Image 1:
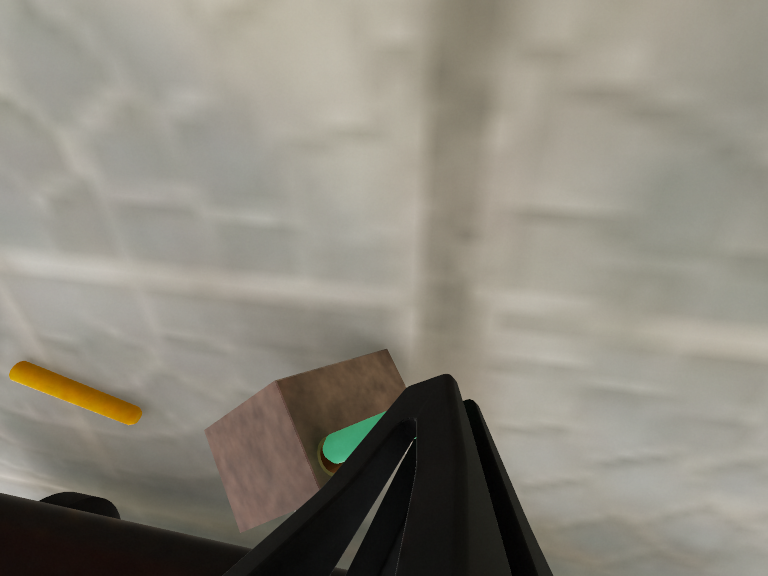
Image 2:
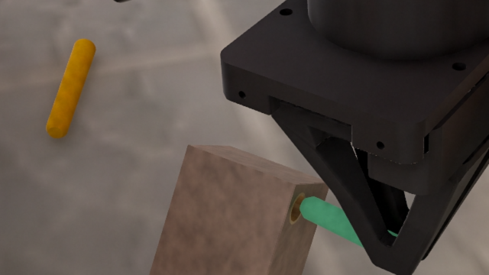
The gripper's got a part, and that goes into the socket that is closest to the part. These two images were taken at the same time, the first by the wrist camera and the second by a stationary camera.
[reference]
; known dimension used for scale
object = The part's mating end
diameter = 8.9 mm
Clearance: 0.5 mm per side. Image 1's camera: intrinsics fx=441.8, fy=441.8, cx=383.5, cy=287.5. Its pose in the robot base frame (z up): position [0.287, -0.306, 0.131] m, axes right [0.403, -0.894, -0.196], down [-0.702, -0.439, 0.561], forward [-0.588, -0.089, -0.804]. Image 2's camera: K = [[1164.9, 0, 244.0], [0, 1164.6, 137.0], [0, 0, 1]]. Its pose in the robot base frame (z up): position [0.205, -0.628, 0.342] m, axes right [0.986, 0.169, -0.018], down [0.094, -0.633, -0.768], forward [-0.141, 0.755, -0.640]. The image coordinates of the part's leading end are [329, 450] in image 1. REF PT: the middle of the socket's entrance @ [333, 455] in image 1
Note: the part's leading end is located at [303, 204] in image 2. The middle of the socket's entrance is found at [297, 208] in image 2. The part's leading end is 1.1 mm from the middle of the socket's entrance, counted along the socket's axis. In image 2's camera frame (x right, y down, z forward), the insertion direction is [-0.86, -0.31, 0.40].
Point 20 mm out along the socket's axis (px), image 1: [379, 433]
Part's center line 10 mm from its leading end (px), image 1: [353, 441]
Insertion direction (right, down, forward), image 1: [-0.69, 0.50, 0.52]
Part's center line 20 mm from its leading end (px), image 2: [351, 227]
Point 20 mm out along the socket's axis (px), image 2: [347, 227]
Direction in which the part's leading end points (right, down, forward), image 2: [-0.81, -0.37, 0.46]
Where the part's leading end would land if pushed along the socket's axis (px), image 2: [300, 203]
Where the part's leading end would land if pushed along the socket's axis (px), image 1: [326, 451]
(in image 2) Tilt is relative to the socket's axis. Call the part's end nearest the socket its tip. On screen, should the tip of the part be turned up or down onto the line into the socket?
down
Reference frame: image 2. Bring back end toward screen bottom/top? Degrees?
Toward screen top, 5°
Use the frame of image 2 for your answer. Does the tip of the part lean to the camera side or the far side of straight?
It leans to the far side, by 4°.
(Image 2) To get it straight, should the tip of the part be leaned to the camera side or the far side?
Lean it 4° to the camera side.
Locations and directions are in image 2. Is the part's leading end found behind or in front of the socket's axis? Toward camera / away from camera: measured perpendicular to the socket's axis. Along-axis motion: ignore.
Behind
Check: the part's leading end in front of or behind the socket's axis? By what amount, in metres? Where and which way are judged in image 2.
Behind, 0.0017 m
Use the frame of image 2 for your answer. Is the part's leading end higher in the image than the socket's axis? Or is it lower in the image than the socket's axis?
Higher
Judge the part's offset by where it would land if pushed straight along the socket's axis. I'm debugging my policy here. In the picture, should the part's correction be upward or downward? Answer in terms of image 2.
Downward
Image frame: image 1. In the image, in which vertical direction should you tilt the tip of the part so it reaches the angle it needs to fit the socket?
Down
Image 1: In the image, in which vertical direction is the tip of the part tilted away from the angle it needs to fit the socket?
Up
